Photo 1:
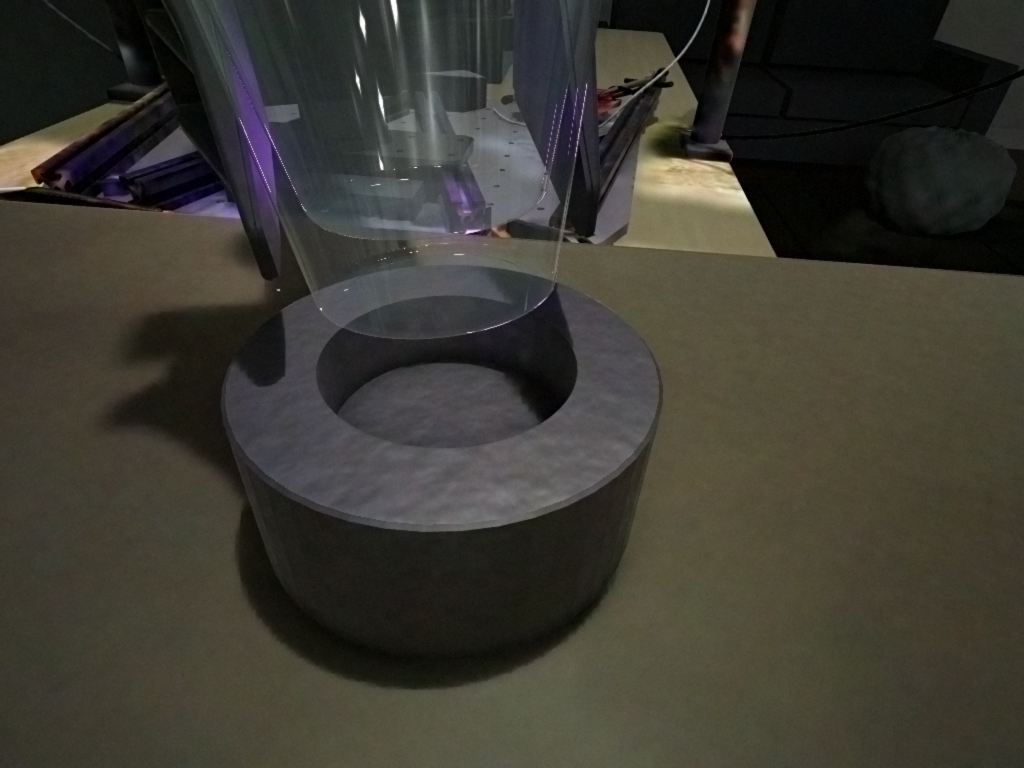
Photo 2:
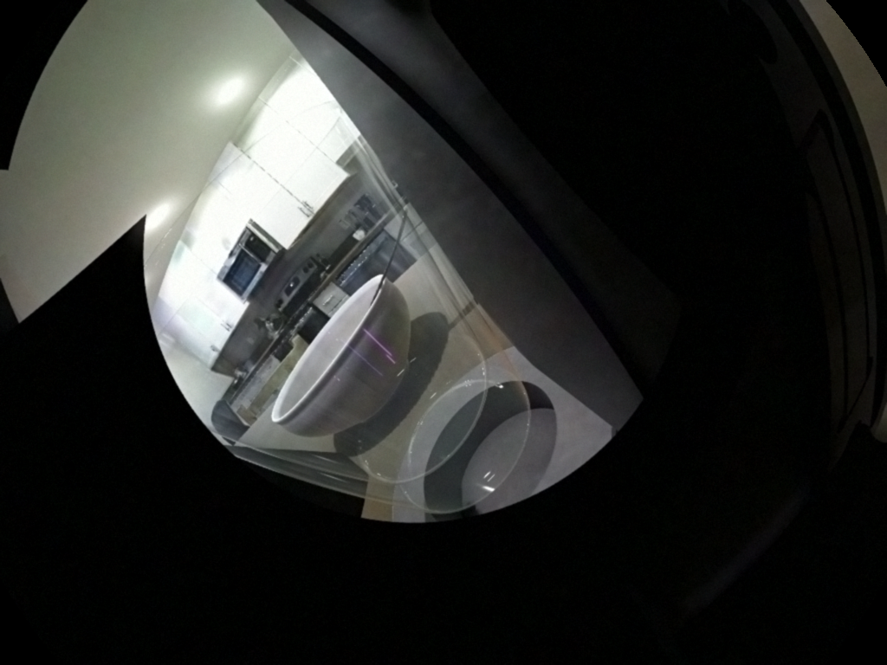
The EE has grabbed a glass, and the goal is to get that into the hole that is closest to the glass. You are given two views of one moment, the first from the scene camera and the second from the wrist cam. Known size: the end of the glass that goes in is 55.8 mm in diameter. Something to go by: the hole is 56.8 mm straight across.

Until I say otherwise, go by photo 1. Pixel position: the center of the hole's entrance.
(449, 358)

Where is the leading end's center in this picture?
(438, 288)

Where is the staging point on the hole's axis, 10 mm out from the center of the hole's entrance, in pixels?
(448, 320)

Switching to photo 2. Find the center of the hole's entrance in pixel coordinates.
(482, 451)

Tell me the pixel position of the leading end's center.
(458, 436)

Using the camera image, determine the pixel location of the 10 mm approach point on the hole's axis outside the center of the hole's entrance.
(463, 437)

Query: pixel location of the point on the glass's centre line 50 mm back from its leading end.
(327, 335)

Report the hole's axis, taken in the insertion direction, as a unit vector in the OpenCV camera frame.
[0.69, 0.61, 0.38]

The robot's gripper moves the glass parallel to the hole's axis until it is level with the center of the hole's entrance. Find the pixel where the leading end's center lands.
(489, 457)

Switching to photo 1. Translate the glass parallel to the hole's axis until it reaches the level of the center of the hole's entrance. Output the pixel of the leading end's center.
(440, 347)

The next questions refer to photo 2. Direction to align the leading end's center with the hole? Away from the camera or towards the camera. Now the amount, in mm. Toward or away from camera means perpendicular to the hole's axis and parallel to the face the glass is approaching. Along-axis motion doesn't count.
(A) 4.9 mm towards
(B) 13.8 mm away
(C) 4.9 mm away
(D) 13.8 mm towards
C

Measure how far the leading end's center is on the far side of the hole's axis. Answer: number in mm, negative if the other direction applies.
-4.9

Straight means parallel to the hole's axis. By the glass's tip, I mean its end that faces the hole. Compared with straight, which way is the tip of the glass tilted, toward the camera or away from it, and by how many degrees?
Away from the camera, 8°

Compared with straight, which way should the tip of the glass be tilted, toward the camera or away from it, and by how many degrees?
Toward the camera, 8°

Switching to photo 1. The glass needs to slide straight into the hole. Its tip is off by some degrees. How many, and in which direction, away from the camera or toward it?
7 degrees, toward the camera.

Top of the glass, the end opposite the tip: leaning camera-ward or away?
Away
